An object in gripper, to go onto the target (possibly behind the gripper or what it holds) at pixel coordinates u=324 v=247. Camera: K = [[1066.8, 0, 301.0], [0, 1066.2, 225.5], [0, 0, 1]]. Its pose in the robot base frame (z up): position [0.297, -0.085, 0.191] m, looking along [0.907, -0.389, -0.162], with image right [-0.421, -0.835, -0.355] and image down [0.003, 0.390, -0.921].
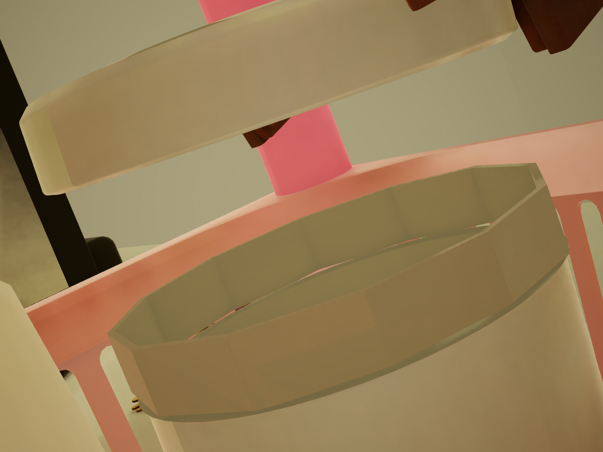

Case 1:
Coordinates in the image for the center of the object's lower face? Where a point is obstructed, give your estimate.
x=281, y=117
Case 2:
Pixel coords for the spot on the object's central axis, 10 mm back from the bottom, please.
x=262, y=64
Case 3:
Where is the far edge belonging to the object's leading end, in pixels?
x=279, y=115
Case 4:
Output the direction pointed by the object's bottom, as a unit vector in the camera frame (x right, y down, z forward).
[0.33, 0.94, 0.12]
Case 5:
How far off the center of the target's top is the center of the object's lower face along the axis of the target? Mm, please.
23.5 mm
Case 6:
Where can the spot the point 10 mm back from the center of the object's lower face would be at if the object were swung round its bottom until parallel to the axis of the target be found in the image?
x=261, y=65
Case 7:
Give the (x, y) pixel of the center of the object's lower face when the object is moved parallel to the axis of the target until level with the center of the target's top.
x=326, y=237
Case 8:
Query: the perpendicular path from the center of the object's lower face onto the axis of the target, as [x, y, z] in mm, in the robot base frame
[-7.0, 4.4, 0.0]
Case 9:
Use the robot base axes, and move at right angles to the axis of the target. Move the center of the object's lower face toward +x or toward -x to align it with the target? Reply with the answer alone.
-x
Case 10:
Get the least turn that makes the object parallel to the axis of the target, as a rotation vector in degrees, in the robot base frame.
[-3, -2, 0]
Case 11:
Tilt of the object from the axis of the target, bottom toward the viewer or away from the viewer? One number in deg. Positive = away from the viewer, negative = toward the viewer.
-3
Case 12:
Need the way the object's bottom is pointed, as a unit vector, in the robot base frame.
[-0.03, 0.04, -1.00]
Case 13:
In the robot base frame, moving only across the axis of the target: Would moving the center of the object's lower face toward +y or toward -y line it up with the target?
+y
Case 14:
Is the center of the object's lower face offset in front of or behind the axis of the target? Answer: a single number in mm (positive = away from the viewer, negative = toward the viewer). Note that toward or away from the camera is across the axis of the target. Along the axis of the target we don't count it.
8.2
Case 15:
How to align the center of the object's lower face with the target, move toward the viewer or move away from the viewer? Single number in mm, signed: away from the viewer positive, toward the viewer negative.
-8.2
